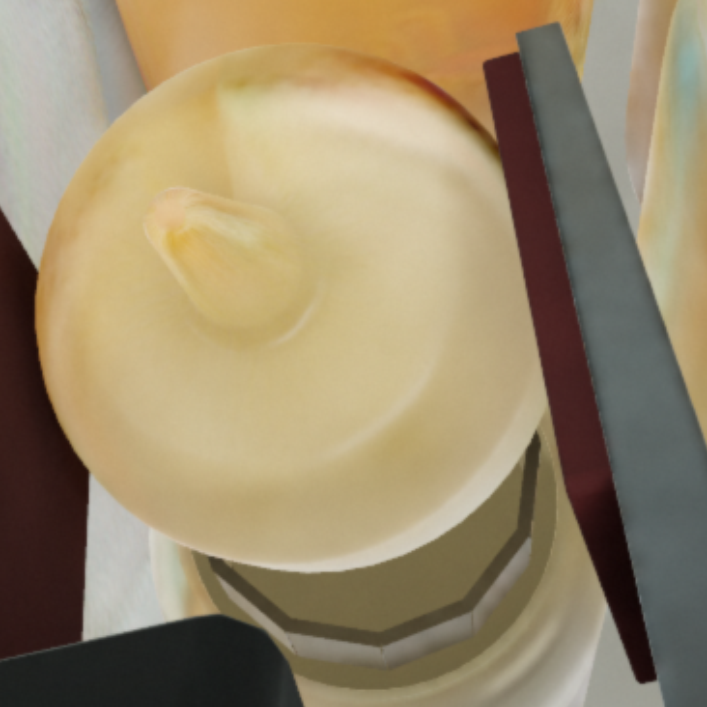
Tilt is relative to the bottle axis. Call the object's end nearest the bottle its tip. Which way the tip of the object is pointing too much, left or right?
It points too much to the right.
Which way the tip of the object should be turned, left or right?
It should be turned to the left.
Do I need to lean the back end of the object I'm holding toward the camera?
No.
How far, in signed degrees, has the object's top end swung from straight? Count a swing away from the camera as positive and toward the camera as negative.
-7°
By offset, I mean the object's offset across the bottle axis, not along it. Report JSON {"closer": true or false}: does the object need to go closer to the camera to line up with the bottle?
{"closer": true}
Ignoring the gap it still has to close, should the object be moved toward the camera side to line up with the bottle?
Yes
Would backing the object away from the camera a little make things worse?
Yes
